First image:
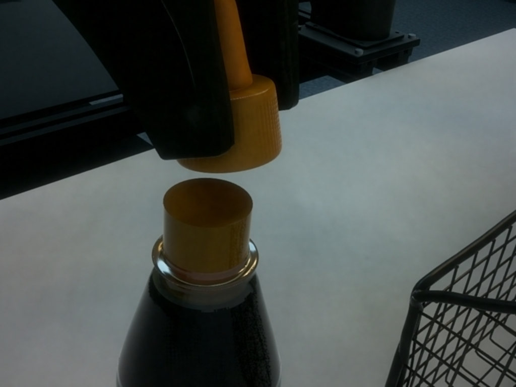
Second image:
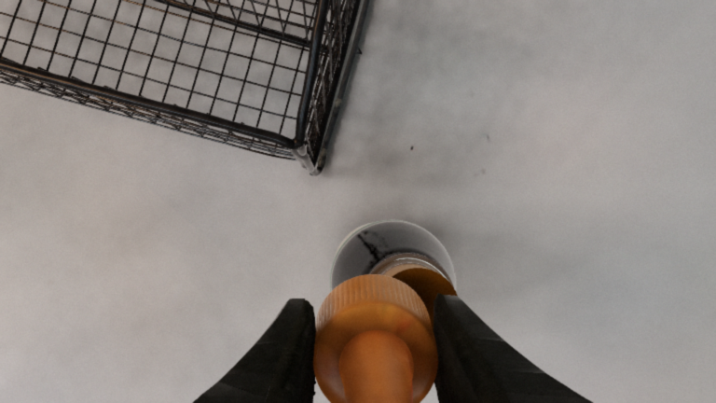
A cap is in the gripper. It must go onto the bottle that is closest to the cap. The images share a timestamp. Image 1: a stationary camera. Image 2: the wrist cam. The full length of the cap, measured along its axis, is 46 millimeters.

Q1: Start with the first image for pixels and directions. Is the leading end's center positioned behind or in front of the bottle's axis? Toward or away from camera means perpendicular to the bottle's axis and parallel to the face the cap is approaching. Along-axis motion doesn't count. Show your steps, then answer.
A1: The first image: leading end at [228, 152], bottle at [208, 201]
The second image: leading end at [372, 328], bottle at [418, 310]
Let g be the gap along the axis, d the offset away from the first image's camera, and s the offset to the right in the first image
s ≈ 5.0 mm
In the first image it looks 14.6 mm out along the axis: 0.83 g + 0.55 d - 0.01 s = 14.6
In the second image it looks -12.5 mm across the axis (right is positive): -0.99 d + 0.15 s = -12.5
Solving: g = 8.8 mm, d = 13.4 mm
So: behind
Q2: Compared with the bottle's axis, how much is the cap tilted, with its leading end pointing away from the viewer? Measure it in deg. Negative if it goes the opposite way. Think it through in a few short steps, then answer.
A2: If it were straight, the cap would be seen about 61° from end-on
It's seen about 69° from end-on
Its back end leans 69 - 61 = 8° away from the viewer, so its leading end points toward the viewer
So: -8
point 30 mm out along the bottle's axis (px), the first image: [213, 103]
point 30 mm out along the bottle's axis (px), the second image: [439, 334]
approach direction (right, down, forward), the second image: [-0.03, 0.06, 1.00]
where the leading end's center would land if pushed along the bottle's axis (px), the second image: [370, 322]
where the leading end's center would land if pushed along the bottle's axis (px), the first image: [227, 177]
